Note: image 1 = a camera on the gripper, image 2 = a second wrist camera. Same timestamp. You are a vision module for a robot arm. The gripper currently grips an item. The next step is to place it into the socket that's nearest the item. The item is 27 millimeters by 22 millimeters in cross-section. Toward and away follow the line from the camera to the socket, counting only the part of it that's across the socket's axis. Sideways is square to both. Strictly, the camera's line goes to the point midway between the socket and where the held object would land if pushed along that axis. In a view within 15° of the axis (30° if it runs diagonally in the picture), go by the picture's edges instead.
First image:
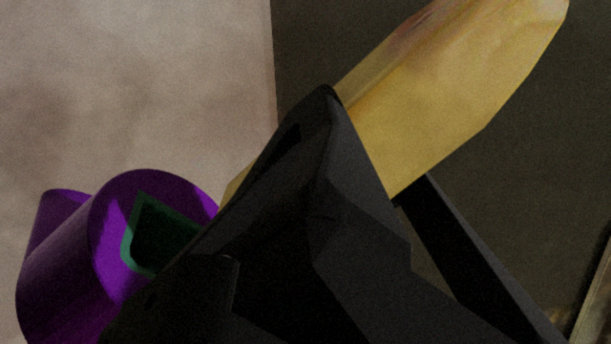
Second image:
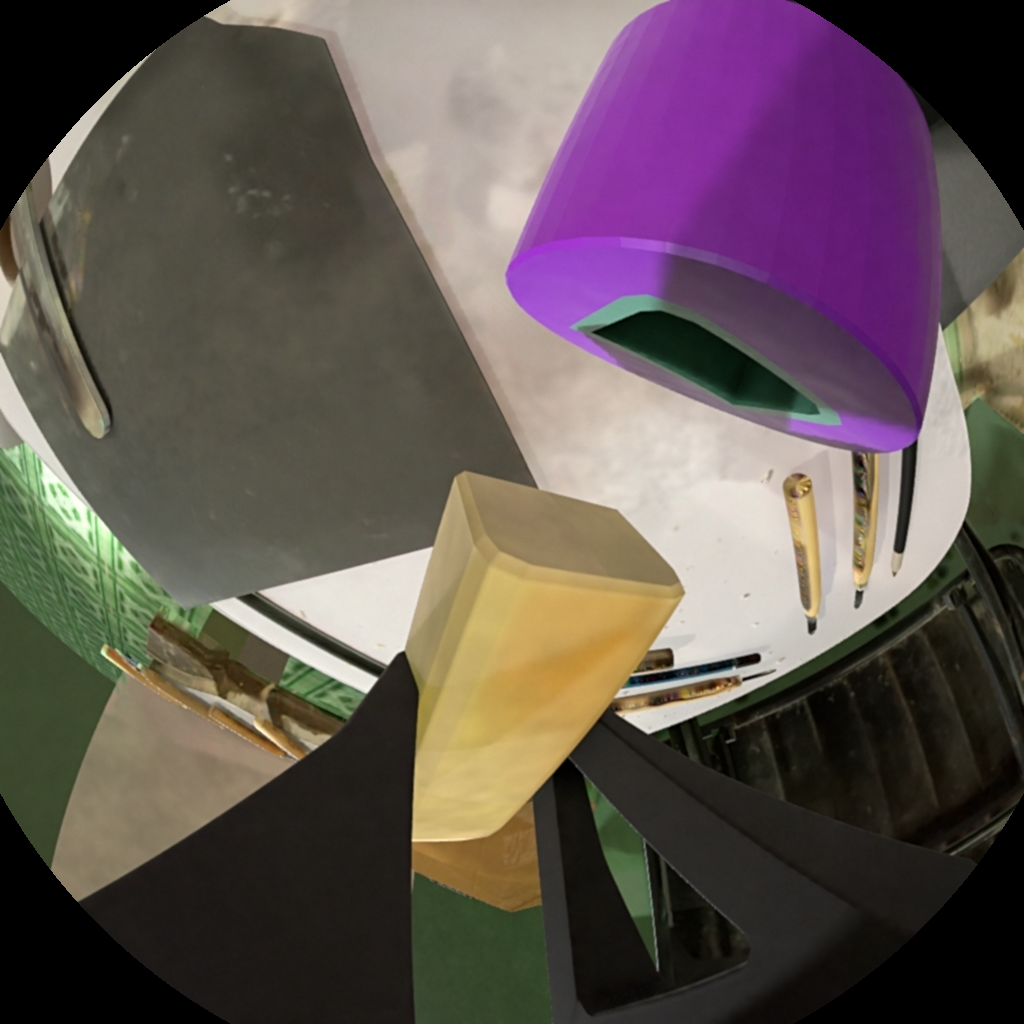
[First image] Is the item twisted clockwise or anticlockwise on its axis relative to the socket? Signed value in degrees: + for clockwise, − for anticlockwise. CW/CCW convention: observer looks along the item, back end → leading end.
10
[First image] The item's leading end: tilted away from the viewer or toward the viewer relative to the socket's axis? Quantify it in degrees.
6° toward
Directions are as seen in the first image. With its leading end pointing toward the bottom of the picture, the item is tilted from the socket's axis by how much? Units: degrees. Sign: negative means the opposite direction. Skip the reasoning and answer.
5
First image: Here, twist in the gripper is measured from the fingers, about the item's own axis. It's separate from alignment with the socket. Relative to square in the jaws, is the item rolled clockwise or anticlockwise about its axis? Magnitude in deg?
8° clockwise
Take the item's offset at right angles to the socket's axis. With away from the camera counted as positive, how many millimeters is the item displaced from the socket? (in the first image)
3.7 mm
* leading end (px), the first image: [253, 236]
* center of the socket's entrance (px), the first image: [174, 249]
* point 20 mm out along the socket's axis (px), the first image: [213, 220]
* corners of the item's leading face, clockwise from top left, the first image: [225, 186], [292, 239], [283, 288], [208, 232]
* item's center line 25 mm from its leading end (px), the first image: [311, 186]
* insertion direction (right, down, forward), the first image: [-0.68, 0.48, 0.56]
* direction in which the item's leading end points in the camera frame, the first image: [-0.67, 0.58, 0.47]
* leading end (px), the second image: [574, 528]
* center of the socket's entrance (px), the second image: [708, 367]
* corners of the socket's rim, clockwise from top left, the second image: [590, 332], [660, 303], [833, 419], [733, 404]
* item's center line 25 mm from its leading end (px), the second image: [506, 670]
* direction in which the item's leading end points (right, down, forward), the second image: [0.33, -0.87, -0.37]
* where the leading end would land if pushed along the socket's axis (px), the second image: [650, 329]
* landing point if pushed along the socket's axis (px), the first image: [201, 271]
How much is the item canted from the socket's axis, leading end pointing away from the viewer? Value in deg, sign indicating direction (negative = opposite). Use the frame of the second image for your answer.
-7
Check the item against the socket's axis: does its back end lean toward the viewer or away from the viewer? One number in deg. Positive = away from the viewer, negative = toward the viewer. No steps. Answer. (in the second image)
7
